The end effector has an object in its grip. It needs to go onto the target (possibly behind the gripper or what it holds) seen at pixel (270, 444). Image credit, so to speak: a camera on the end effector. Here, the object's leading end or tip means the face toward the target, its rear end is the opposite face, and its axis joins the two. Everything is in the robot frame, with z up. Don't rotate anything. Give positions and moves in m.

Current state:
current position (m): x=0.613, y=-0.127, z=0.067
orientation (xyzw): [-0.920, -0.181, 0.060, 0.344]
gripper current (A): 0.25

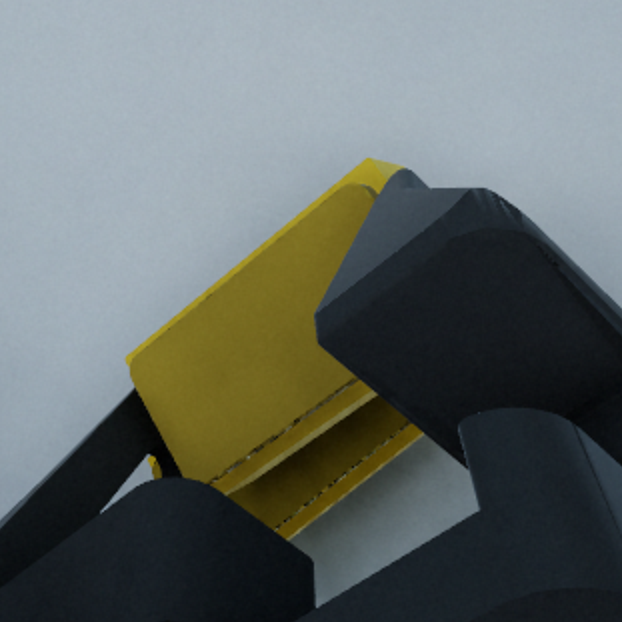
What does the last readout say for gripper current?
0.25 A

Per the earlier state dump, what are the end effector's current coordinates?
x=0.613, y=-0.127, z=0.067
